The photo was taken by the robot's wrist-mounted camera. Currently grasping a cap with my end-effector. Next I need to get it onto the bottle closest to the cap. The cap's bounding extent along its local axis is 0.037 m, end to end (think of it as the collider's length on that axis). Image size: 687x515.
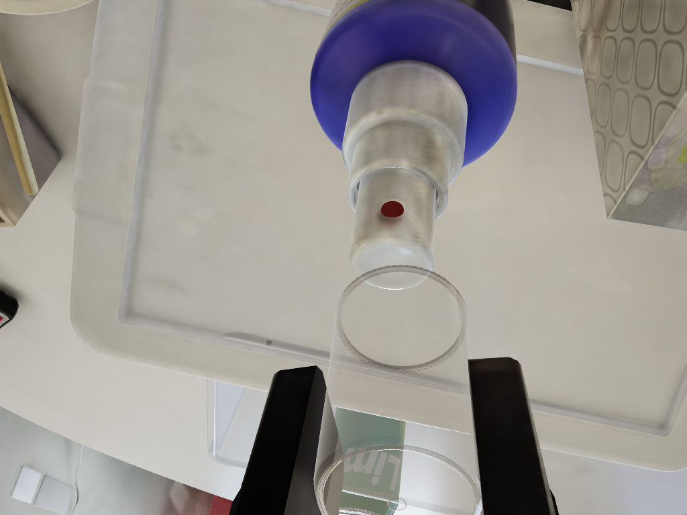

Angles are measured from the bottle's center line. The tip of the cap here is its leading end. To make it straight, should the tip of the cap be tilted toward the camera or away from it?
The tip should be tilted 19° toward the camera.
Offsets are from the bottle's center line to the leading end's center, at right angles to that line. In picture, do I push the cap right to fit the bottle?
No
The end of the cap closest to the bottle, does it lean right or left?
It leans left.
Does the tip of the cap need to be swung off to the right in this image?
Yes.
